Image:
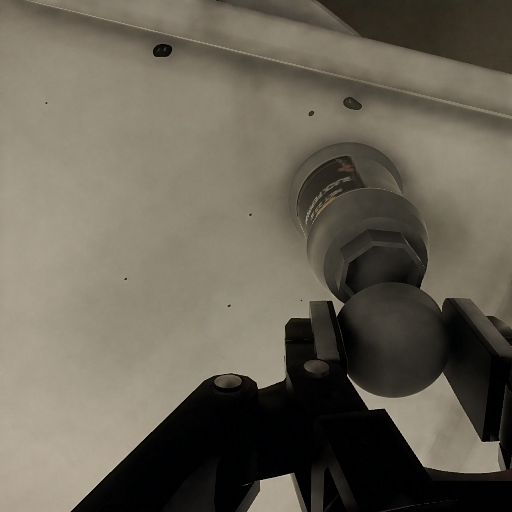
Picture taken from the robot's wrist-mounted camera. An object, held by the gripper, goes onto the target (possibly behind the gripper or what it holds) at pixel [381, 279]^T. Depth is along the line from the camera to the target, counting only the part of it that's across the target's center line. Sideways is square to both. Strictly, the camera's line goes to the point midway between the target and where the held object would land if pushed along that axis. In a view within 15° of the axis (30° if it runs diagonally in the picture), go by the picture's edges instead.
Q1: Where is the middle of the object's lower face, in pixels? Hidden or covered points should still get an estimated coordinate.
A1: (388, 334)
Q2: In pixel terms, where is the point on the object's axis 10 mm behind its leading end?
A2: (396, 351)
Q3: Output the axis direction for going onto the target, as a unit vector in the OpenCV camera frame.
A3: [-0.02, -0.43, 0.90]
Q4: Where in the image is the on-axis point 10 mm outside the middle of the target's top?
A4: (389, 296)
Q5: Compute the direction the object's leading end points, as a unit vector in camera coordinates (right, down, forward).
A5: [0.02, -0.32, 0.95]
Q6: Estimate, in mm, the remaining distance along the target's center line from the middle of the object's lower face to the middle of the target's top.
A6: 10.5 mm
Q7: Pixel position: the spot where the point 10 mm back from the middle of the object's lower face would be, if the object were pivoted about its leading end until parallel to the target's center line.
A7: (397, 355)
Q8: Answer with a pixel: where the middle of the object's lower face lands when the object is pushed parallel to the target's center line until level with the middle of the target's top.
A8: (380, 314)
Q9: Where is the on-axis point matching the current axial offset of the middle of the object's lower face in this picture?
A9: (389, 297)
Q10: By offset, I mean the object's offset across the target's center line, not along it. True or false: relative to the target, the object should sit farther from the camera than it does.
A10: False
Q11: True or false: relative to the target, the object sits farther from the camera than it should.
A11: True
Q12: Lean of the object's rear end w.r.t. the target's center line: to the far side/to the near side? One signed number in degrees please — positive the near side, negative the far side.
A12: 7
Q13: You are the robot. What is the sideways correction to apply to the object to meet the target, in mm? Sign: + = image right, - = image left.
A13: +4.2 mm
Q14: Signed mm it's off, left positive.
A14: 4.2 mm
